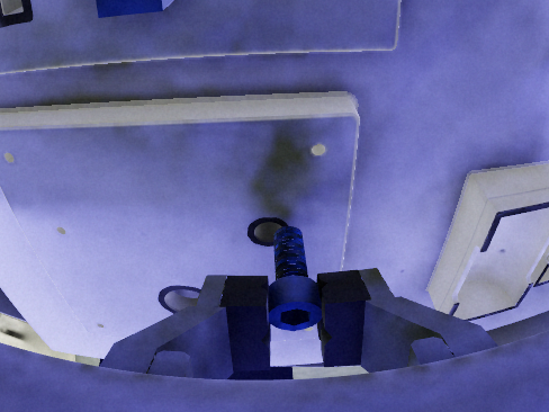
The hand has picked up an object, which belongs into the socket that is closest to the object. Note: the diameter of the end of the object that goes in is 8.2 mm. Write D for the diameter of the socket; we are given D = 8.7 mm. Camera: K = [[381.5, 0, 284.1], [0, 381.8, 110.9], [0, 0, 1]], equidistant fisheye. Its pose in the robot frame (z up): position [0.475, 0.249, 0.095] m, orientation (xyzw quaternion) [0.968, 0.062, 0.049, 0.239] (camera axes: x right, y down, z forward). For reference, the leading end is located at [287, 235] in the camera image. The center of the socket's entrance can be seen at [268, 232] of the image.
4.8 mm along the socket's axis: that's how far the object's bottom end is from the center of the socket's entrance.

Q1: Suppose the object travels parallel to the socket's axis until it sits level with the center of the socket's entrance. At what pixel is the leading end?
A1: [286, 223]

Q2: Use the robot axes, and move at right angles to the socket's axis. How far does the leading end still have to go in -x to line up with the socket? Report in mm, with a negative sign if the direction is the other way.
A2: 4.7

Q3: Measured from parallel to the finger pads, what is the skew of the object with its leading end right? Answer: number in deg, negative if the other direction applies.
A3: -1

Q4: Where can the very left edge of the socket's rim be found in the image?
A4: [254, 233]

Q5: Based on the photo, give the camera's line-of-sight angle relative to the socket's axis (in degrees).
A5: 46

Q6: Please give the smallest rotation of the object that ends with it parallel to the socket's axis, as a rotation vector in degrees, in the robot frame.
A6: [2, 1, 0]

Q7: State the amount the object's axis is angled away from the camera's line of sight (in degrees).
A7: 44

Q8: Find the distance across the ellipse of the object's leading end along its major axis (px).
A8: 29

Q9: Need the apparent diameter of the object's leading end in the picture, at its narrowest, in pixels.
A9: 20

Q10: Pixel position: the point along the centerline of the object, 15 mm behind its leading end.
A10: [291, 275]

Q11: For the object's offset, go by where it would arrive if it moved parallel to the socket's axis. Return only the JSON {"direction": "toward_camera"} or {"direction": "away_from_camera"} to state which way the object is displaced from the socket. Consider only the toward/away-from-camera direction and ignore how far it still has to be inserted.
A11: {"direction": "toward_camera"}

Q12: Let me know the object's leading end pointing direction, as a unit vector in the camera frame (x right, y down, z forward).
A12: [-0.05, -0.43, 0.90]

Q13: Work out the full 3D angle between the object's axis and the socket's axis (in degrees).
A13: 2
